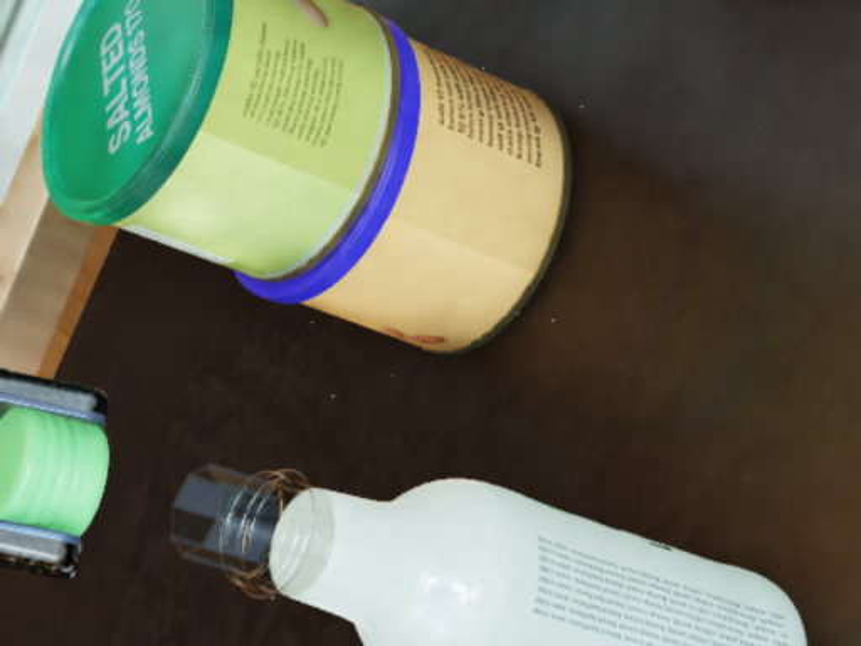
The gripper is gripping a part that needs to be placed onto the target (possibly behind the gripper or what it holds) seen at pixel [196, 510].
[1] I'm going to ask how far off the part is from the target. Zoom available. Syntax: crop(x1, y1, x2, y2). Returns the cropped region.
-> crop(0, 306, 340, 646)
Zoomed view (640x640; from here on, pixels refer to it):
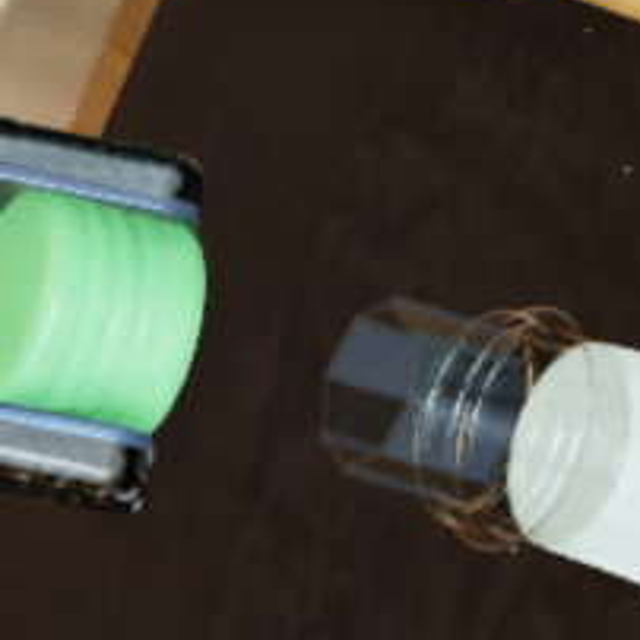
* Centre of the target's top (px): [369, 384]
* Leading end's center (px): [152, 335]
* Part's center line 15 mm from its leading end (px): [26, 301]
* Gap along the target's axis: 26.0 mm
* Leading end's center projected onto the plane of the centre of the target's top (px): [352, 394]
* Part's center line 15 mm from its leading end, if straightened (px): [32, 299]
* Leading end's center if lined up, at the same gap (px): [169, 324]
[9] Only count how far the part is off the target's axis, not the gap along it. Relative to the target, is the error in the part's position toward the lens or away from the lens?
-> Away from the lens
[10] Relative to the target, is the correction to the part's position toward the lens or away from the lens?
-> Toward the lens
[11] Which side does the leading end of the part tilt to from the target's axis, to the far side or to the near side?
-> Near side
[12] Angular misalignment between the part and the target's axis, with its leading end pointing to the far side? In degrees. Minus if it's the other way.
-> -6
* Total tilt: 6°
